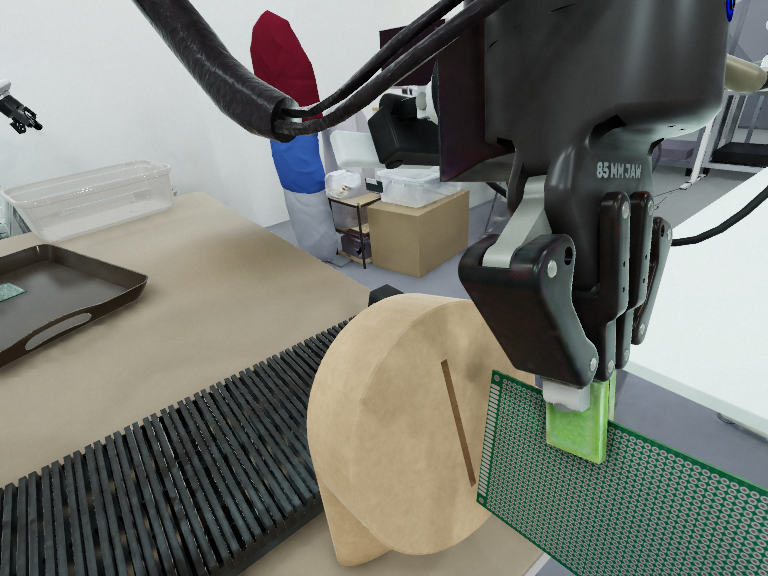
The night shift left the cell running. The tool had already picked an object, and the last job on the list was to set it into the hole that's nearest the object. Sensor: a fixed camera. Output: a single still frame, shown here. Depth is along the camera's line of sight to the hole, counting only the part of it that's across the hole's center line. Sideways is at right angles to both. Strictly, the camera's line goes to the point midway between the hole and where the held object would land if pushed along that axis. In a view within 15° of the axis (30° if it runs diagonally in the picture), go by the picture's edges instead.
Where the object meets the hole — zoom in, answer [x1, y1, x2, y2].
[360, 196, 740, 576]
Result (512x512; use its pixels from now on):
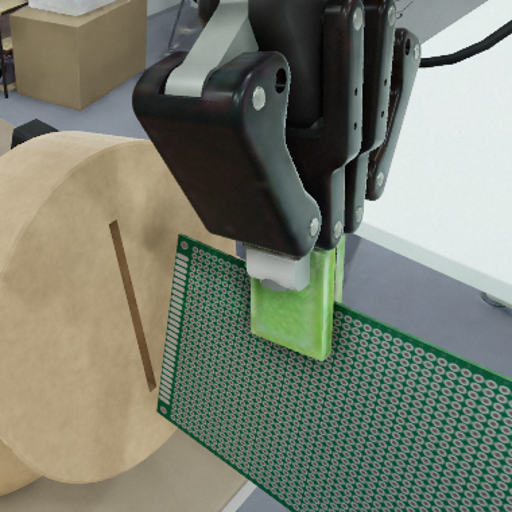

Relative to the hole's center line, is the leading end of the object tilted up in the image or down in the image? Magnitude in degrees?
5 degrees up

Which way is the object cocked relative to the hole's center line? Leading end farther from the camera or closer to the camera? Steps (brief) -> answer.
Leading end at [167, 326]
50 mm back along its center line: [297, 403]
If it were straight, that would be at [291, 386]
The difference has a component of 15.3 px farther from the camera
At about 1.56 px/mm, that's 15.3 / 1.56 = 9.8 mm
Its back end leans asin(9.8 / 50) = 11° that way, so its leading end points closer to the camera
So: closer

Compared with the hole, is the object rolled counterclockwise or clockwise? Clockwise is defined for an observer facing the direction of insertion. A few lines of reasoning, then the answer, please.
Across its leading end, its midline runs from [157, 410] to [179, 233]
Matched to the hole, that would run from [170, 398] to [165, 243]
So it's rolled about 13° clockwise
So: clockwise

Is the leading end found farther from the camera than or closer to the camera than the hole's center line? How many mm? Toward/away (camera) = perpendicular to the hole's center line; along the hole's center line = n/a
1.5 mm closer

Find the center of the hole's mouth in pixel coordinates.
[133, 309]

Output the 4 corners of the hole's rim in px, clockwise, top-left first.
[108, 224], [116, 219], [156, 386], [149, 393]

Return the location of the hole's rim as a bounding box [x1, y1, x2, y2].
[108, 219, 156, 393]

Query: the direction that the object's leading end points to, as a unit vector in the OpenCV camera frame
[-0.66, -0.23, 0.71]

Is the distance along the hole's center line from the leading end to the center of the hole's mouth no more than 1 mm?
no

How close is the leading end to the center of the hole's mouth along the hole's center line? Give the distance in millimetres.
19.7 mm

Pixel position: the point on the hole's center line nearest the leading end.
[170, 327]

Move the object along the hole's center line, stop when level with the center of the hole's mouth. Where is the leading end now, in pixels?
[131, 309]

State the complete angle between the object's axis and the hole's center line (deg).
12
